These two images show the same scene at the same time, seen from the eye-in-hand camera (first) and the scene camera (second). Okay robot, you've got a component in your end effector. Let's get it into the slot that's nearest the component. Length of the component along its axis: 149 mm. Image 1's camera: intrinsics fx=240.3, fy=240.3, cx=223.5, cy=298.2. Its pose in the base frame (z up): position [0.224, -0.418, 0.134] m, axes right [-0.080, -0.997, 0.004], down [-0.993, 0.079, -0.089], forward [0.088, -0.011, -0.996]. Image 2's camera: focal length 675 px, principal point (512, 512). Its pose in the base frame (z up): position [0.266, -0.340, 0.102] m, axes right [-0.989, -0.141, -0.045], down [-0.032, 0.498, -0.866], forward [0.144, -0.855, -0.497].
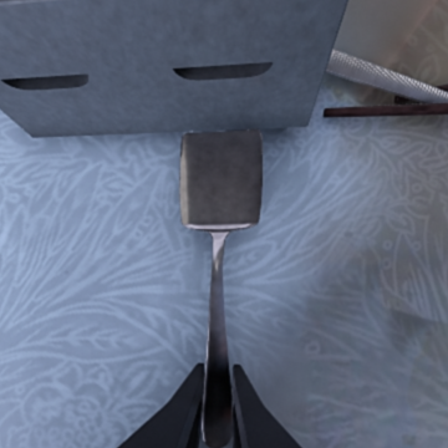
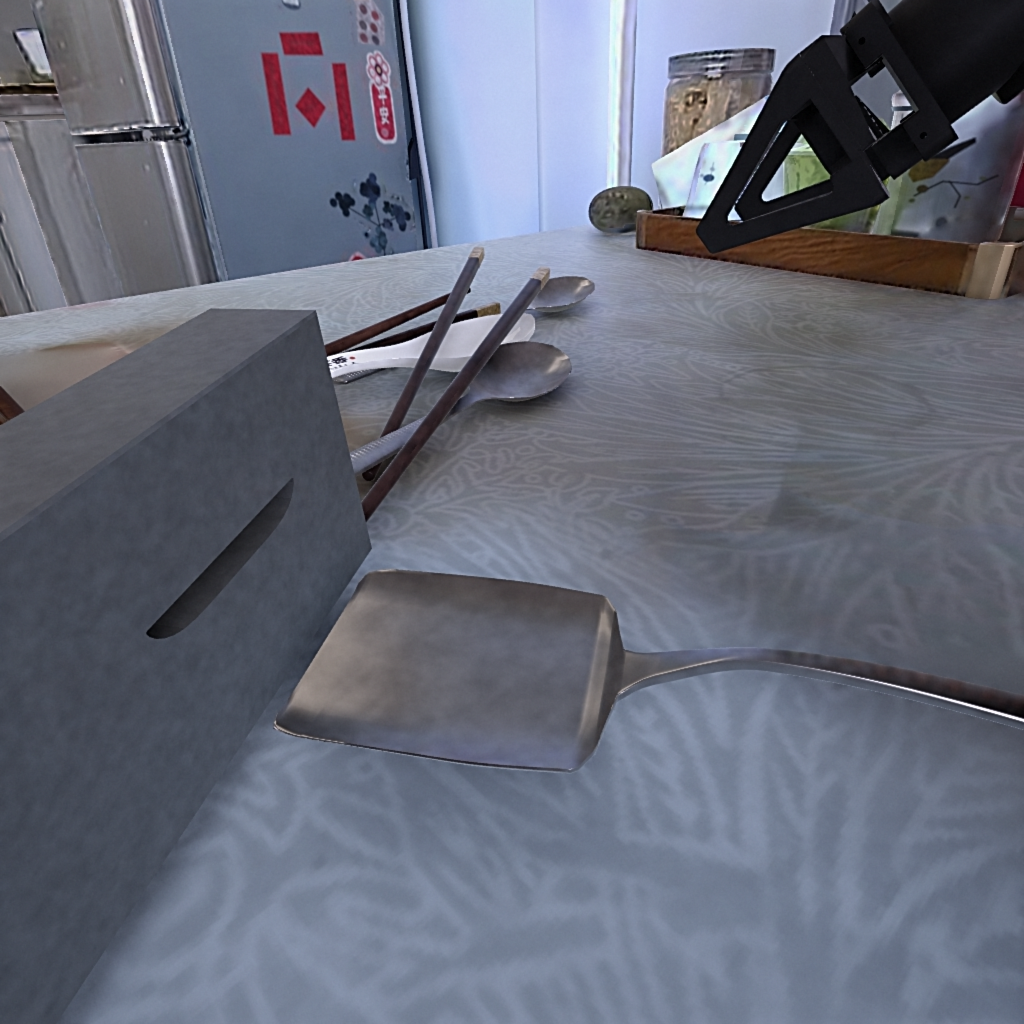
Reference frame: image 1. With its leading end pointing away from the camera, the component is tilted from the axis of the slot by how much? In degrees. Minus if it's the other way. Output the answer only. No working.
1
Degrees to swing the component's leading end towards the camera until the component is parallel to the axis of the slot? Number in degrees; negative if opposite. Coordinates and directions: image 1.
1
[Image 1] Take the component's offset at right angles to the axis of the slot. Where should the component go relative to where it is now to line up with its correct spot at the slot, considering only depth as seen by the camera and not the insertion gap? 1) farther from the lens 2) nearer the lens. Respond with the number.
2
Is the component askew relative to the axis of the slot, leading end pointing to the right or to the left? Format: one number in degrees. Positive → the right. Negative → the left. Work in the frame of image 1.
-1
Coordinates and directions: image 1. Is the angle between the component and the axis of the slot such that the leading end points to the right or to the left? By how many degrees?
left, 1 degree
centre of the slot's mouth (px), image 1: (222, 72)
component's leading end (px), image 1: (221, 131)
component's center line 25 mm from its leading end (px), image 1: (220, 180)
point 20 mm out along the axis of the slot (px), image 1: (221, 116)
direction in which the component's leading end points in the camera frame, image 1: [0.01, -0.99, 0.10]
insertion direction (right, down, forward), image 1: [0.03, -1.00, 0.09]
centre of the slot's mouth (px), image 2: (235, 556)
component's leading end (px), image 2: (323, 643)
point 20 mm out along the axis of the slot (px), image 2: (344, 569)
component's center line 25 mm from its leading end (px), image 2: (460, 659)
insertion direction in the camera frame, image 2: [-0.97, -0.09, 0.24]
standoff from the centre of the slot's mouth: 13.0 mm
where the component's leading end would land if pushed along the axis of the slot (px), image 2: (257, 633)
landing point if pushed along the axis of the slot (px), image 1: (222, 106)
